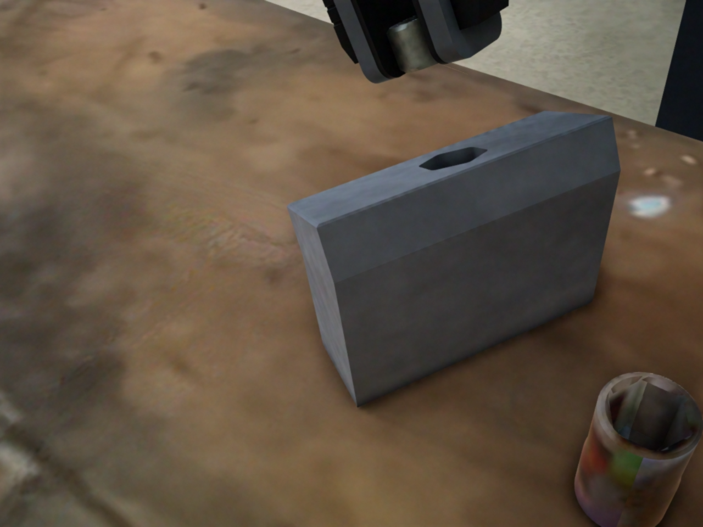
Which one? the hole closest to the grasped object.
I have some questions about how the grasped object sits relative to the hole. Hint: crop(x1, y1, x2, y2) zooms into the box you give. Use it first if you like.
crop(380, 30, 550, 200)
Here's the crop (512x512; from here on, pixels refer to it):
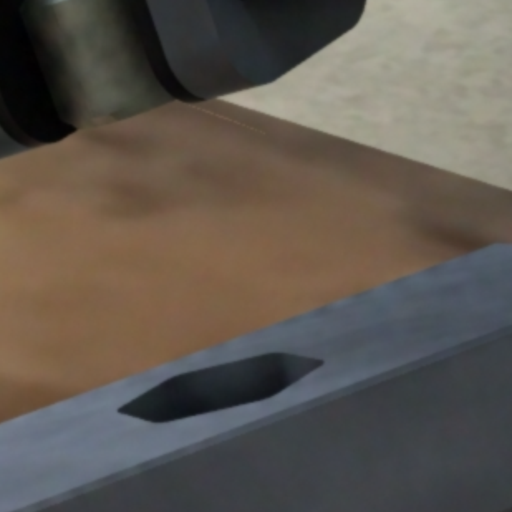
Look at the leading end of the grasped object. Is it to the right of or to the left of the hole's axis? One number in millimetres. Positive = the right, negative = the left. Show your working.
Leading end at (161, 92), hole at (219, 386)
Gap along the axis ≈ 24.3 mm
Pushed straight in, it lands at (229, 380)
Its miss has a component of 11.6 px to the right
Scale that way ≈ 12.1 px/mm
Offset = 11.6 / 12.1 = 1.0 mm
=> 1.0
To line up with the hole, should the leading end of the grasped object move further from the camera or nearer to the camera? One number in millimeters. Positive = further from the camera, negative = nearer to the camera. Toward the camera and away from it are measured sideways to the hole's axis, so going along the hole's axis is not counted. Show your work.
Leading end at (161, 92), hole at (219, 386)
Gap along the axis ≈ 24.3 mm
Pushed straight in, it lands at (229, 380)
Its miss has a component of 3.6 px further from the camera
Scale that way ≈ 2.75 px/mm
Offset = 3.6 / 2.75 = 1.3 mm
=> -1.3
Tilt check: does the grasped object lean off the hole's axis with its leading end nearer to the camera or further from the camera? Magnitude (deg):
2° further
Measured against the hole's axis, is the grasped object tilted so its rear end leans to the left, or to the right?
Left
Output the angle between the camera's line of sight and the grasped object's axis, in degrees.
83
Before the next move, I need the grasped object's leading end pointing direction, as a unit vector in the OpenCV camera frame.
[0.38, 0.86, 0.34]
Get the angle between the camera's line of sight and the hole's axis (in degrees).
77
